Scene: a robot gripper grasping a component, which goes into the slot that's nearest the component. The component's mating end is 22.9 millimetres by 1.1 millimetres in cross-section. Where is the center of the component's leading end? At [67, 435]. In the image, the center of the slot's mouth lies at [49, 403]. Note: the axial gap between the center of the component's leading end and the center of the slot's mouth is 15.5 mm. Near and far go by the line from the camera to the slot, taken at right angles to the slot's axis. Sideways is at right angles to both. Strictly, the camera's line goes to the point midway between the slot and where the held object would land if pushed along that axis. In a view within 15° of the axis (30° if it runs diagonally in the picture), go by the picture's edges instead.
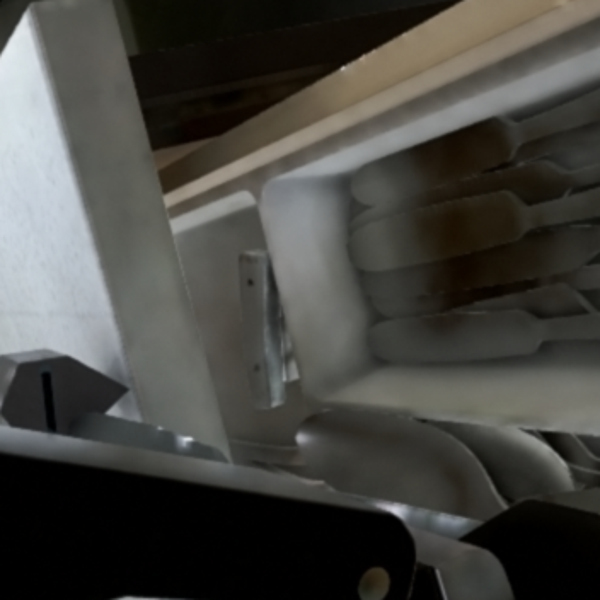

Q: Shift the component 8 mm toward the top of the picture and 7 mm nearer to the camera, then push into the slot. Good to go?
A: No. Swing the component's back end 6° toward the bottom of the picture and 3° nearer to the camera, pivoting on its leading end. Roll it 11° anticlockwise, as seen from its back end. Then make that move, and push it straight in.
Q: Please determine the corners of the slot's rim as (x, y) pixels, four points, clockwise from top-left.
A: [41, 372], [50, 371], [56, 433], [47, 434]
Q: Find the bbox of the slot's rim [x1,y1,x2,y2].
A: [41, 371, 56, 434]
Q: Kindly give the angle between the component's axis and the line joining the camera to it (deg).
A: 26
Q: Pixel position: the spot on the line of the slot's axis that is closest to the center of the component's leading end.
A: [61, 409]
